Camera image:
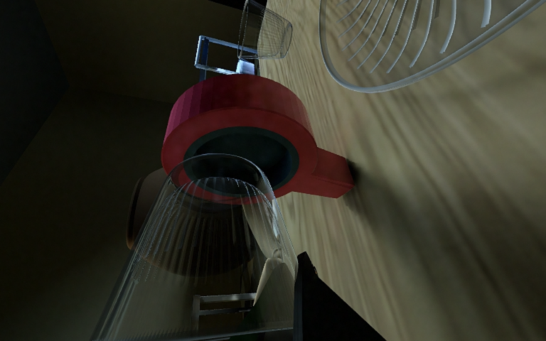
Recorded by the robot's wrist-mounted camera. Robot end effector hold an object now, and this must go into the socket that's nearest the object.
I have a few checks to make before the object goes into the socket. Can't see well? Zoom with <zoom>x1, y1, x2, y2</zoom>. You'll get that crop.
<zoom>30, 1, 370, 341</zoom>
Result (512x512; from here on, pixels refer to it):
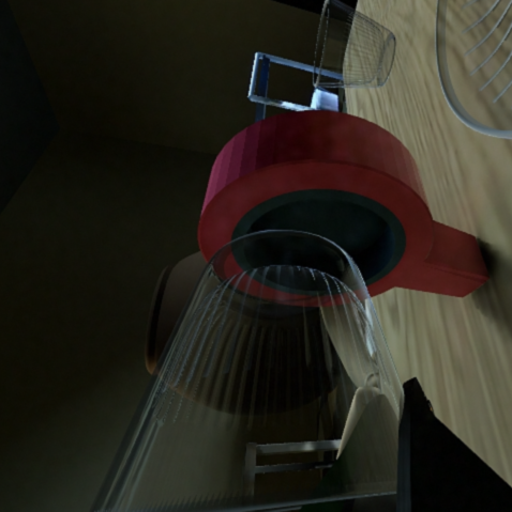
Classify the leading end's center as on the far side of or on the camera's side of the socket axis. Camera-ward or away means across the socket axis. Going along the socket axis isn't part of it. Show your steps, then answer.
Leading end at (285, 271), socket at (321, 252)
Gap along the axis ≈ 14.9 mm
Pushed straight in, it lands at (286, 242)
Its miss has a component of 9.3 px towards the camera
Scale that way ≈ 1.41 px/mm
Offset = 9.3 / 1.41 = 6.6 mm
Answer: camera's side
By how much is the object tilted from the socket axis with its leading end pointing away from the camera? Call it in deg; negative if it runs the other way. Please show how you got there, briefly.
If it were straight, the object would be seen about 56° from end-on
It's seen about 57° from end-on
Its tail end leans 57 - 56 = 1° away from the camera, so its leading end points towards the camera
Answer: -1
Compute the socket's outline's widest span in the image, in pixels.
152
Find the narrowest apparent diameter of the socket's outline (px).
92
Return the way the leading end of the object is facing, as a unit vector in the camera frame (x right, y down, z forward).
[-0.10, -0.81, 0.57]
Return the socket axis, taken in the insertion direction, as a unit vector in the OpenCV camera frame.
[-0.10, -0.80, 0.59]
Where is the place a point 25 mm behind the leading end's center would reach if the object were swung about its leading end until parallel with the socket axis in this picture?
(282, 329)
